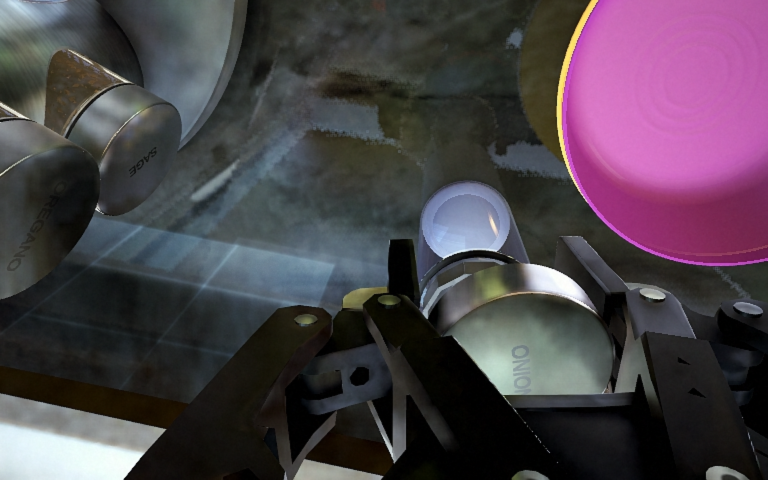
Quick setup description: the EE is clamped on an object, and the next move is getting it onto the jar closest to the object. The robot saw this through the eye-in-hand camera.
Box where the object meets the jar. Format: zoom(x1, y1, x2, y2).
zoom(280, 20, 740, 480)
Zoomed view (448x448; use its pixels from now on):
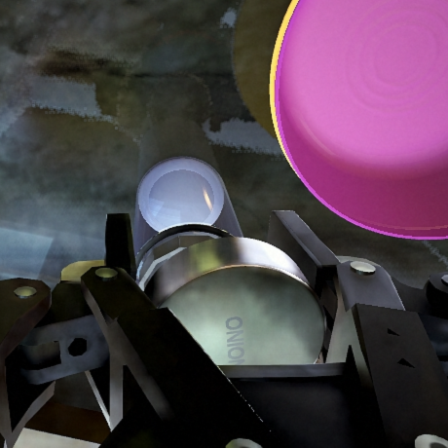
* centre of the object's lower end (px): (222, 311)
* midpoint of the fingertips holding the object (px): (196, 238)
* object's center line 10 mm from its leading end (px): (232, 335)
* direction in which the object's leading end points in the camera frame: [-0.02, -0.43, 0.90]
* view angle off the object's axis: 38°
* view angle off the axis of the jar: 32°
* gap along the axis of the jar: 35.1 mm
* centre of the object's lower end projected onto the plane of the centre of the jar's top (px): (209, 248)
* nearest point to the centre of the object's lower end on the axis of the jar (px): (204, 366)
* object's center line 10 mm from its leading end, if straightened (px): (228, 334)
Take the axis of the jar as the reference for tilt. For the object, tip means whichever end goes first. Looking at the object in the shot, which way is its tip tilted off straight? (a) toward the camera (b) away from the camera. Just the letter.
a
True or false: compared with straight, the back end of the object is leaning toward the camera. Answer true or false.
false
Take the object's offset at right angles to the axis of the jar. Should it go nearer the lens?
No
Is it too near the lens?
Yes
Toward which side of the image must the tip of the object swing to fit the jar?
Right
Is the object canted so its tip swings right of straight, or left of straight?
Left
